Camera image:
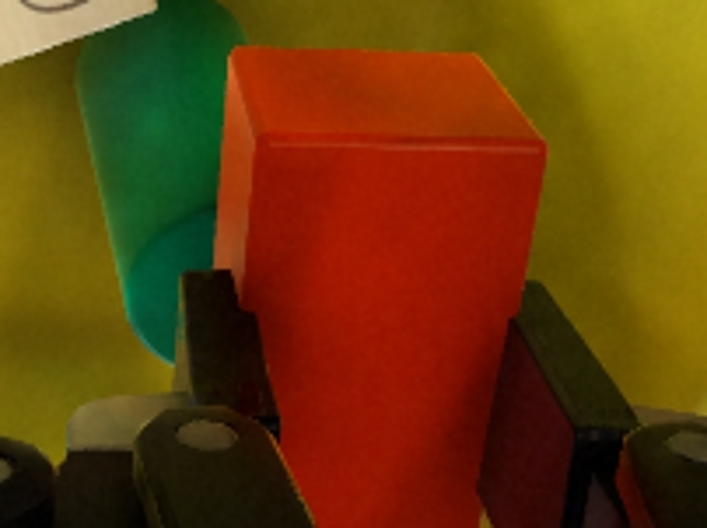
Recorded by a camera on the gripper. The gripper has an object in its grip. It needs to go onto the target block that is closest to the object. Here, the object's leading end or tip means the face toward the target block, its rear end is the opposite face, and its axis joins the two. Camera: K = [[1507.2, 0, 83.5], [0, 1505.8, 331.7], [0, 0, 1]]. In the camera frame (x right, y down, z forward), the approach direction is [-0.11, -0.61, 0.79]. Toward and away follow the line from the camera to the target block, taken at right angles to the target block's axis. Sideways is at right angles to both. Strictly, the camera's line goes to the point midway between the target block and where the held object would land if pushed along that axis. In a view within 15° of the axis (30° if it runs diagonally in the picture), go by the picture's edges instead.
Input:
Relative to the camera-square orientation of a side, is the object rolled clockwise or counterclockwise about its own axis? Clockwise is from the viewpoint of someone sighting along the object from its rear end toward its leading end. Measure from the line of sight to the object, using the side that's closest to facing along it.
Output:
Clockwise
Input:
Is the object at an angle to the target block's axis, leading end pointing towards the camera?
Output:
No
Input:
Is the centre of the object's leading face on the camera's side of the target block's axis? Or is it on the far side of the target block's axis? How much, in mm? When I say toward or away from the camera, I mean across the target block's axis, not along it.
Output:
3.0 mm to the camera's side
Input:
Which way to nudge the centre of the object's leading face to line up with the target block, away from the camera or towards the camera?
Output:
Away
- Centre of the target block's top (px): (234, 292)
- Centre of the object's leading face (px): (327, 282)
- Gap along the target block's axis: 8.2 mm
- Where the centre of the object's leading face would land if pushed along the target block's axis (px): (312, 244)
